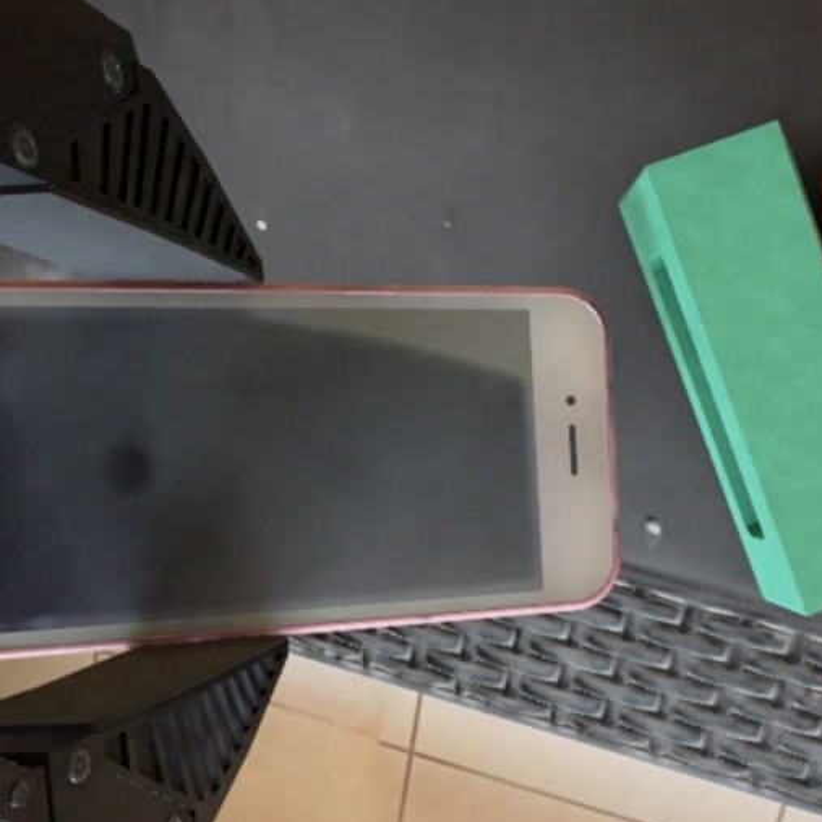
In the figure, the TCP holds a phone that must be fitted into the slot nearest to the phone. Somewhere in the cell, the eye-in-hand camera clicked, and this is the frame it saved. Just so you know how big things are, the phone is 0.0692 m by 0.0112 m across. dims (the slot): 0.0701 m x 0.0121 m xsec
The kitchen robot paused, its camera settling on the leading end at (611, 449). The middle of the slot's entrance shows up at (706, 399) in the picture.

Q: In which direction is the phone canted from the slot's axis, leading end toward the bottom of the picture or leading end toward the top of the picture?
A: Down
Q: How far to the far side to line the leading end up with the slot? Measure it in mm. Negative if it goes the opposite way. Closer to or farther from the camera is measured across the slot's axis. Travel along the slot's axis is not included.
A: 7
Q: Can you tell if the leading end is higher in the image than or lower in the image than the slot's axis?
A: Lower
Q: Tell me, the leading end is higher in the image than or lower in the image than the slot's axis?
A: Lower
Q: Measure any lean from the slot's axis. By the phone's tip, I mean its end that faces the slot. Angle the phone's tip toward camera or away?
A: toward
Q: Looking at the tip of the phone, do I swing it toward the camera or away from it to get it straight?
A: Toward
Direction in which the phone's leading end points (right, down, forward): [0.96, -0.06, 0.29]
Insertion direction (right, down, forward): [0.91, -0.38, 0.16]
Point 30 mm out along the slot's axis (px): (588, 446)
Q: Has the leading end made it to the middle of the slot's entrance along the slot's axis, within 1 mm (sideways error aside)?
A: No
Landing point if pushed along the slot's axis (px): (718, 406)
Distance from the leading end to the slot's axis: 7 mm
